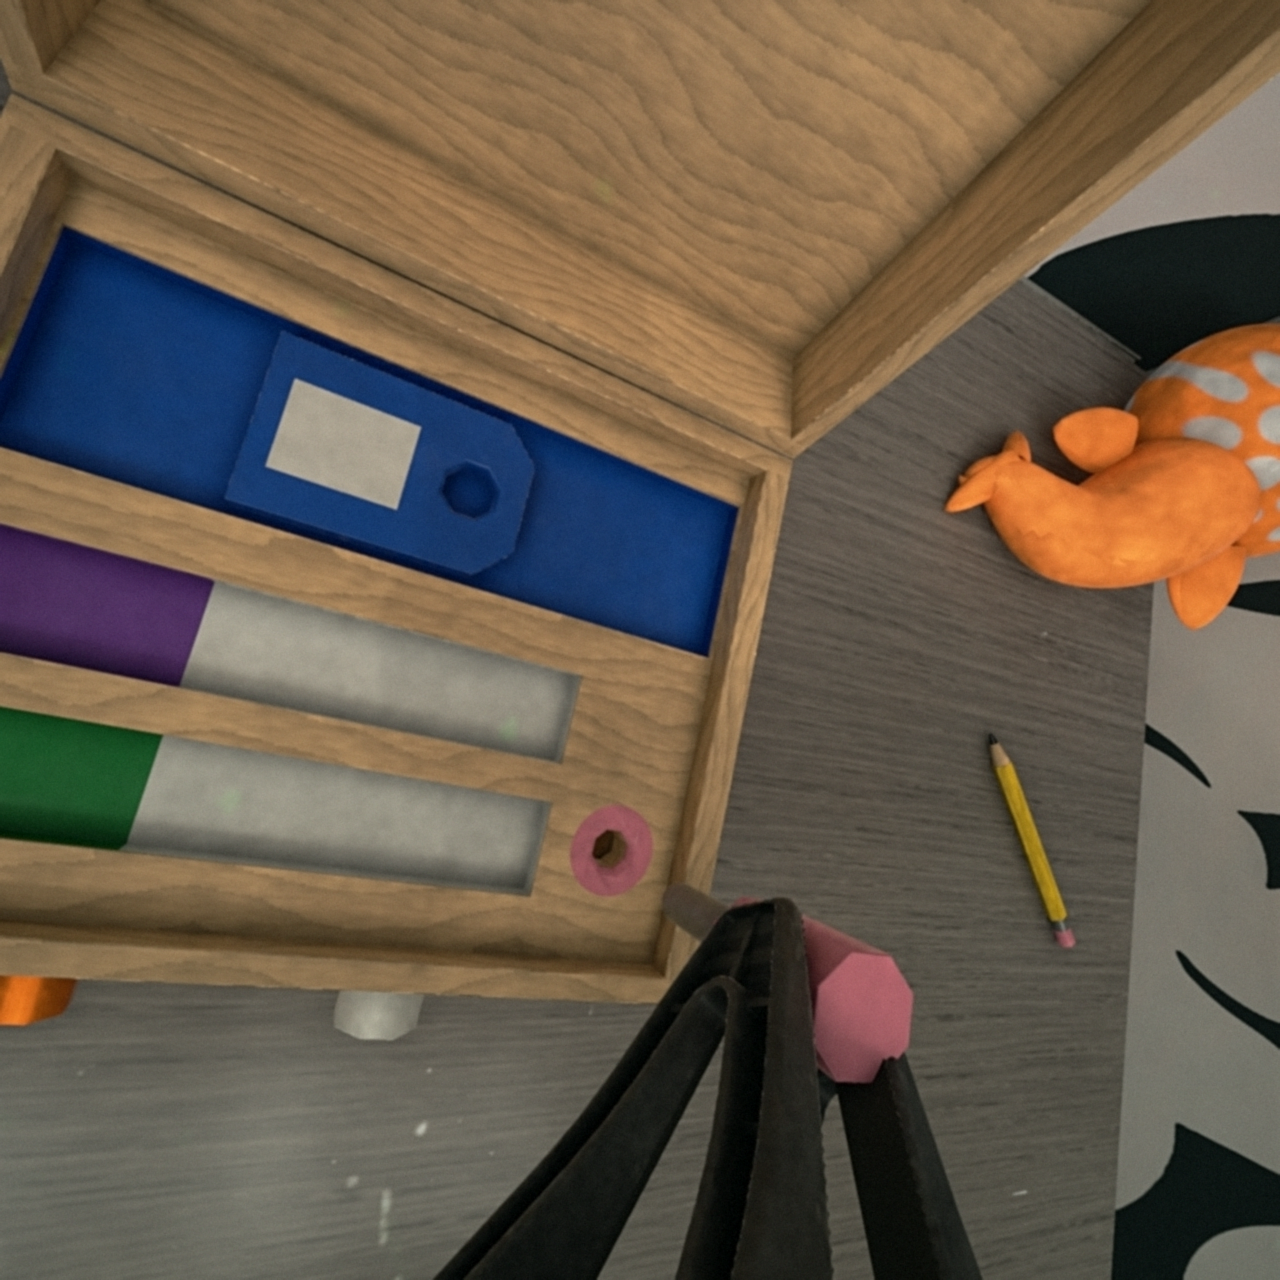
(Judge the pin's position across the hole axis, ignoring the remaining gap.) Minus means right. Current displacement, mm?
-2.8 mm

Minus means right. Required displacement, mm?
2.8 mm

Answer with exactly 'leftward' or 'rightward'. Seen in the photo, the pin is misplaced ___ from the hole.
rightward

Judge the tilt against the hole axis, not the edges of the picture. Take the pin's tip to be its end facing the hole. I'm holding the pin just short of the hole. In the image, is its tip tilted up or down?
Down

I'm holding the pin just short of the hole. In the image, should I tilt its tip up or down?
Up

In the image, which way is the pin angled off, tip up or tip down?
Tip down

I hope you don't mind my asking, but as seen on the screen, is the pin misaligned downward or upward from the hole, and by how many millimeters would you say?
Downward, 4.0 mm

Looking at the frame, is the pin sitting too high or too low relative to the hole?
Too low

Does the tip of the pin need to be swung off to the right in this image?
No.

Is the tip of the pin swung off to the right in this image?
Yes.
